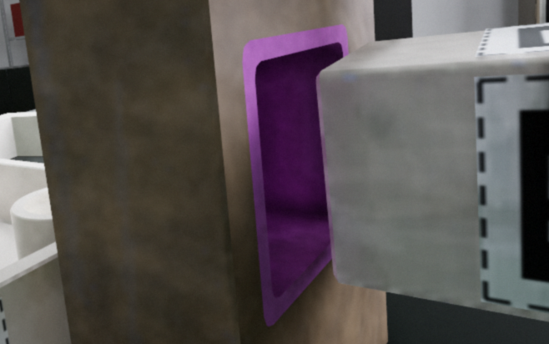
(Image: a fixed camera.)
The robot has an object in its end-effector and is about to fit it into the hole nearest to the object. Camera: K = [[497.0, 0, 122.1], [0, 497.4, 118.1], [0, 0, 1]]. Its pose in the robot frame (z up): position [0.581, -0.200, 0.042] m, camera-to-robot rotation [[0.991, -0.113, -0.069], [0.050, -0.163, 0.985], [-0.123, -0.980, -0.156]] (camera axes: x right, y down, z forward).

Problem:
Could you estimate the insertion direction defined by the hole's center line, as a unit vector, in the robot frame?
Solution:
[-0.78, 0.63, 0.00]

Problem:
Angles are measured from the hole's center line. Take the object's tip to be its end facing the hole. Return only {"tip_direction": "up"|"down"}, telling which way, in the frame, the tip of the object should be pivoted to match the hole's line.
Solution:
{"tip_direction": "up"}

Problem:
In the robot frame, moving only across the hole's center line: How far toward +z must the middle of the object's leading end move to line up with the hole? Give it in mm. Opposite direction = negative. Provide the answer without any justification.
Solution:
-0.1

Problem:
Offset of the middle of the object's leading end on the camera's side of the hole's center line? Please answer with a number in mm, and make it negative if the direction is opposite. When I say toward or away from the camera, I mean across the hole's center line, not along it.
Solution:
-4.7

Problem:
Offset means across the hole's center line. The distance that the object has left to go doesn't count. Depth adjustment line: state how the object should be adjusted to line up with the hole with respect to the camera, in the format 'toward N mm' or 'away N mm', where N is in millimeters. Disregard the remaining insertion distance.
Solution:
toward 4.7 mm

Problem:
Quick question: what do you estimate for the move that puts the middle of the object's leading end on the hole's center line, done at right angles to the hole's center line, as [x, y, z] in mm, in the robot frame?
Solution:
[-3.1, -3.8, -0.1]

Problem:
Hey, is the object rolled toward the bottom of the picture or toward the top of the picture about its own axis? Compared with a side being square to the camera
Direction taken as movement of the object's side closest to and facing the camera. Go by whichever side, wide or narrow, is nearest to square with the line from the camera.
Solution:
Down

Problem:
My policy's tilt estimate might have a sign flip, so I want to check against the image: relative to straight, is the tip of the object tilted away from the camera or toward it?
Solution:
The tip is tilted toward the camera.

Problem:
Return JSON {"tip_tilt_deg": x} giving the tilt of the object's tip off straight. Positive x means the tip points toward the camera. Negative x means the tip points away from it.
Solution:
{"tip_tilt_deg": 3.6}

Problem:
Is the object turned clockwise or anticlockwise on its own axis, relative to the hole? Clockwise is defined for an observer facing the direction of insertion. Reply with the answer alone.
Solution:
Anticlockwise

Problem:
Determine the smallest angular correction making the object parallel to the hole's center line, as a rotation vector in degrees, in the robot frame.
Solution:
[0, 1, -4]

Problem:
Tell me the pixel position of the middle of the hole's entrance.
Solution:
(311, 156)

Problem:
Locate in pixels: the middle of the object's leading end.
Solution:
(351, 149)

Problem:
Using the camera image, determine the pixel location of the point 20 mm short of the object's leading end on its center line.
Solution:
(513, 153)

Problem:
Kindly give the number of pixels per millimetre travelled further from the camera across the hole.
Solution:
2.5

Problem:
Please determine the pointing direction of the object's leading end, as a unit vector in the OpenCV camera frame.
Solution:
[-0.78, 0.01, 0.62]

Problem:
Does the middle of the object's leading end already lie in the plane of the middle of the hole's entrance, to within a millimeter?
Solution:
No

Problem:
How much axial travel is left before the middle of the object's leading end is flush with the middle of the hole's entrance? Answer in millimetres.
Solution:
4.3 mm

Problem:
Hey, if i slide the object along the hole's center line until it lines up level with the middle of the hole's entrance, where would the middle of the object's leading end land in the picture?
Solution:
(323, 148)
